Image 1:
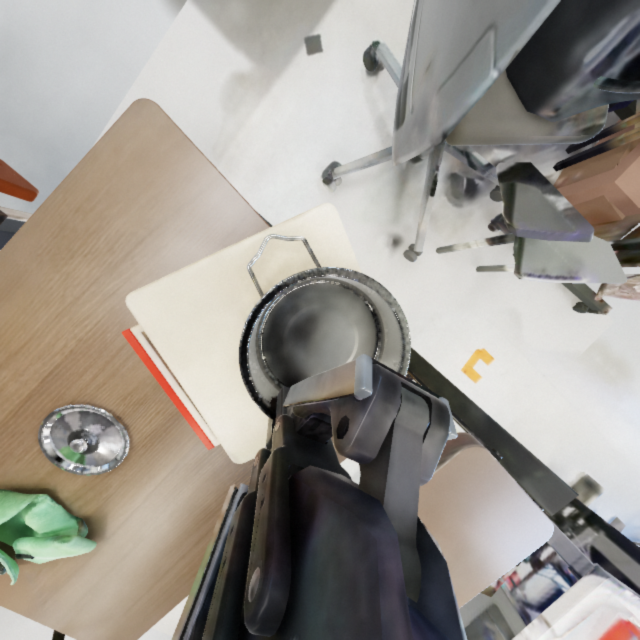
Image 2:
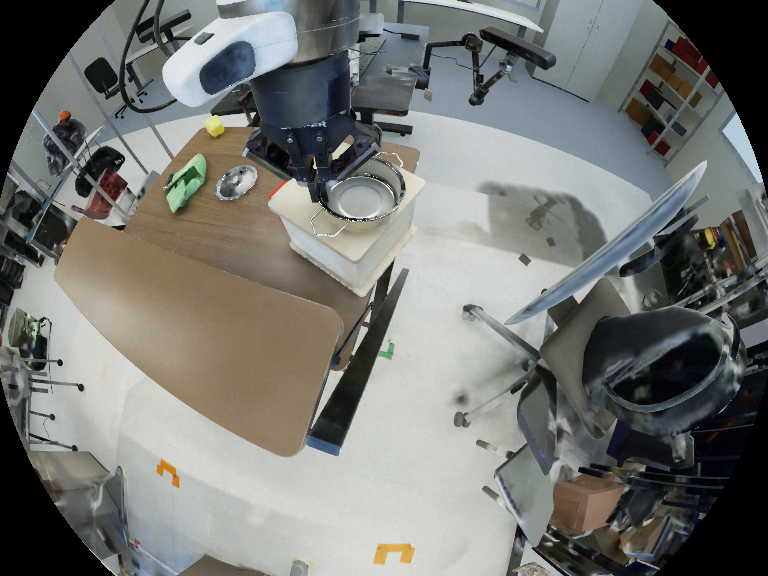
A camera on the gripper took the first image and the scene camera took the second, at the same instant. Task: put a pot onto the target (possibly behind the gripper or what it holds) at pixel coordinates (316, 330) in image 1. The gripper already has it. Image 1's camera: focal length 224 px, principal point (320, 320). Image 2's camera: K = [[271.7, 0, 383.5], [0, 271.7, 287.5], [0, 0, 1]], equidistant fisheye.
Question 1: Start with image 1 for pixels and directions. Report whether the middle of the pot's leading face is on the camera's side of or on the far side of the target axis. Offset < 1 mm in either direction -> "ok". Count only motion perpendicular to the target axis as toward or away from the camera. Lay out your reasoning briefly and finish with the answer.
Image 1: leading end at (321, 341), target at (316, 330)
Image 2: leading end at (360, 201), target at (364, 199)
Let g be the gap along the axis, d the offset away from image 1's camera, and s the offset to the right in image 1
s ≈ 0.6 mm
In image 1 it looks 8.3 mm out along the axis: 0.26 g + 0.96 d - 0.01 s = 8.3
In image 2 it looks -2.4 mm out along the axis: 0.65 g - 0.53 d - 0.55 s = -2.4
Solving: g = 3.2 mm, d = 7.8 mm
So: far side

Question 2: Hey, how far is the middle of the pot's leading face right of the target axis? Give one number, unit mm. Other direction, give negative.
0.6
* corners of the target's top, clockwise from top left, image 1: (201, 258), (333, 196), (409, 389), (303, 438)
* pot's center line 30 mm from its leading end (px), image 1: (329, 356)
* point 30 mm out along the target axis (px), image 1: (321, 343)
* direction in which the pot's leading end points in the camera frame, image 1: [-0.15, -0.18, 0.97]
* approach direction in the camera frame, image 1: [-0.10, -0.20, 0.97]
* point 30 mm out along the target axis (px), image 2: (363, 182)
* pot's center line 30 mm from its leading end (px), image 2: (360, 185)
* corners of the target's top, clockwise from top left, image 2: (295, 223), (371, 153), (428, 180), (356, 263)
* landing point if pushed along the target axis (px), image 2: (360, 203)
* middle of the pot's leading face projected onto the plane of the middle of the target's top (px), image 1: (321, 340)
